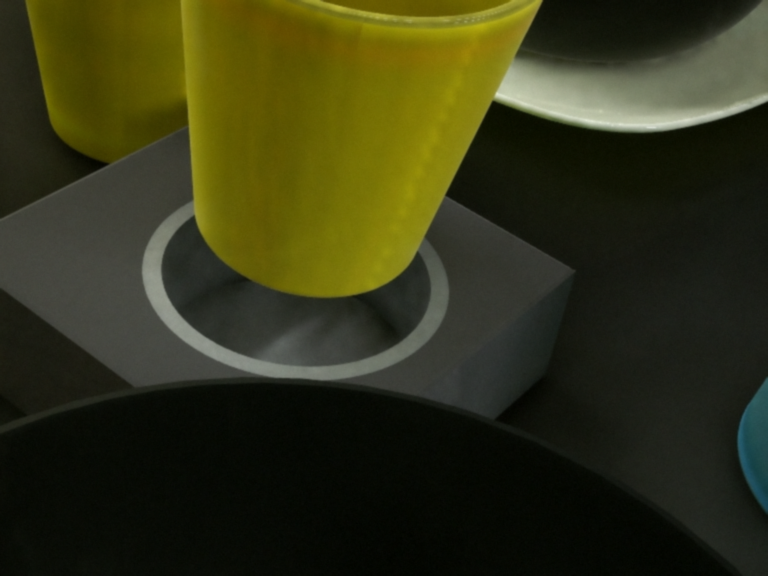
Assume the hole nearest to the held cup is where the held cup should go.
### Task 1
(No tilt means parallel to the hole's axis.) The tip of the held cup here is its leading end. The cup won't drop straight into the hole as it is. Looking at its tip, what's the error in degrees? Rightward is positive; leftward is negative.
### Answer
-3°
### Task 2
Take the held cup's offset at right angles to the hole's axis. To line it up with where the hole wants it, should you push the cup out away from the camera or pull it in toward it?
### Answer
Pull in
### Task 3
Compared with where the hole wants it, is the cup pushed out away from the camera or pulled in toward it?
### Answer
Pushed out
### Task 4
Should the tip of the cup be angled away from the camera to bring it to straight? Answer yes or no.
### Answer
no
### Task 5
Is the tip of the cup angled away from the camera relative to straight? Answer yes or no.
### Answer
yes
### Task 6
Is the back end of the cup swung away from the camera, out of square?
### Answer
No
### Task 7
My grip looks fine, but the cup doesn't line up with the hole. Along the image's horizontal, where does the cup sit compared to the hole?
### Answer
To the right of it.
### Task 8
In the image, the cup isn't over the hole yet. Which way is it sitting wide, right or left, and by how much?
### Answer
Right, 1 mm
